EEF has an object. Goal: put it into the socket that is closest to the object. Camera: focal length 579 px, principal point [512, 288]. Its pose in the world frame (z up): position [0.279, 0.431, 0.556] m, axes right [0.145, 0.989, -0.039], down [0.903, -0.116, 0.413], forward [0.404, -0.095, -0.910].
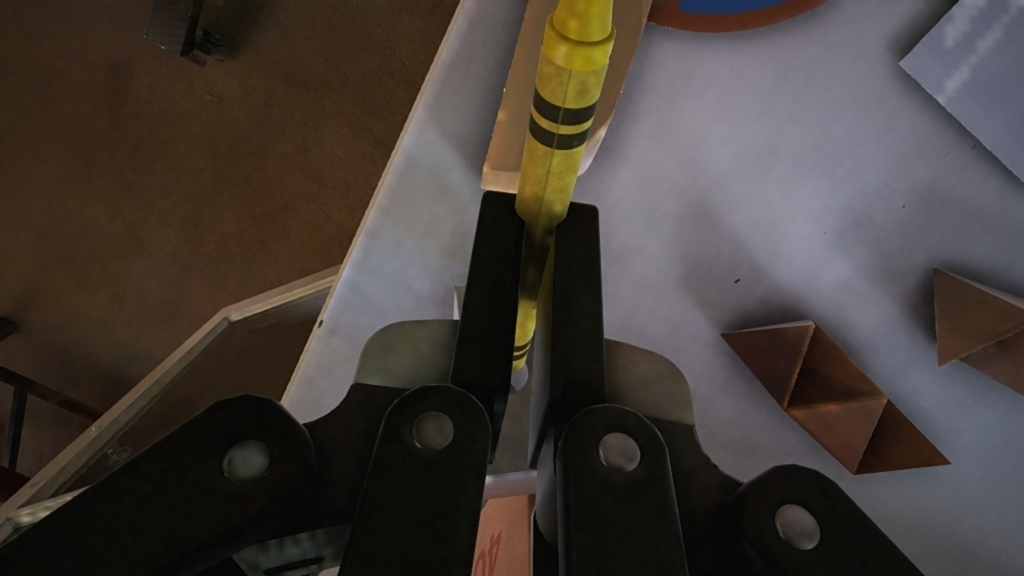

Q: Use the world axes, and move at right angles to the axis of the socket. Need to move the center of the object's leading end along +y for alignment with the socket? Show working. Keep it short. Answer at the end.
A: Move right ≈ 0.2 mm, along [0.35, 0.93, 0.08]
Move farther from the camera ≈ -3.2 mm, along [-0.51, 0.27, -0.82]
y: 0.2 × 0.93 + -3.2 × 0.27 = -0.7 mm
Final answer: no
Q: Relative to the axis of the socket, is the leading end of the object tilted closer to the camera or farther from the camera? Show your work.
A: If it were straight, the object would be seen about 24° from end-on
It's seen about 28° from end-on
Its back end leans 28 - 24 = 4° farther from the camera, so its leading end points closer to the camera
Final answer: closer
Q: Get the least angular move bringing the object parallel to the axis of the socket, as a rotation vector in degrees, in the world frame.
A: [1, 4, 0]
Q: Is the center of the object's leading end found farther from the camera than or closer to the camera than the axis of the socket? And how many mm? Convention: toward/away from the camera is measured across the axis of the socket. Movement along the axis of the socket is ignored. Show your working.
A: Leading end at [507, 357], socket at [505, 372]
Gap along the axis ≈ 1.1 mm
Pushed straight in, it lands at [507, 359]
Its miss has a component of 12.8 px farther from the camera
Scale that way ≈ 4.07 px/mm
Offset = 12.8 / 4.07 = 3.1 mm
Final answer: 3.1 mm farther
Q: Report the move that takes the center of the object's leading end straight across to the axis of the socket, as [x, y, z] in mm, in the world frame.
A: [1.7, -0.6, 2.6]
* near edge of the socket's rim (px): [499, 393]
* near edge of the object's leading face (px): [503, 373]
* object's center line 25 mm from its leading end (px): [521, 297]
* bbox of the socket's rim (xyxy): [482, 350, 528, 394]
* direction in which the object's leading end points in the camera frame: [-0.11, 0.56, 0.82]
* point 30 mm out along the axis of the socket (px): [520, 310]
